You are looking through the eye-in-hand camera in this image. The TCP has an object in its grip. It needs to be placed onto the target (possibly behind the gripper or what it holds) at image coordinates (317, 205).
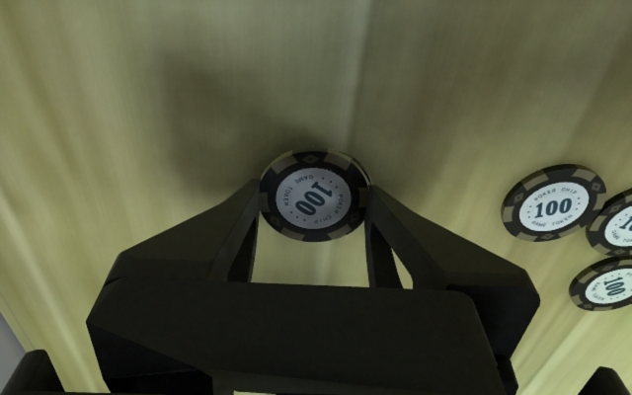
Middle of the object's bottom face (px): (313, 194)
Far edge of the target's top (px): (318, 242)
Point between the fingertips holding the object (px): (313, 196)
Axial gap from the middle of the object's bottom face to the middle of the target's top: 2.9 mm
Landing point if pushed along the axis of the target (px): (313, 189)
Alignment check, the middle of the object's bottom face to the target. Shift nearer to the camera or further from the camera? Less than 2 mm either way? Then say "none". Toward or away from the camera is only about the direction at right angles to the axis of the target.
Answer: Further
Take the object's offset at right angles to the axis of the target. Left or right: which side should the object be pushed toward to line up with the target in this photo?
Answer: right
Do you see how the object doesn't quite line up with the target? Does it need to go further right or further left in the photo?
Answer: It needs to go further right.
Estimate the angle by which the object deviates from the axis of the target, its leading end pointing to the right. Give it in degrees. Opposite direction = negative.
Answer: 0.2
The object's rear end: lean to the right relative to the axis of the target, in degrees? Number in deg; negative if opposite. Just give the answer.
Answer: -0.2
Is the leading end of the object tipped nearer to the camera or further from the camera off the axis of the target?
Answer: Further
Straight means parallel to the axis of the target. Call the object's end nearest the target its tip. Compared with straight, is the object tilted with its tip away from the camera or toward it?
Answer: It's tilted with its tip away from the camera.
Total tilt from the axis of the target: 5.2°
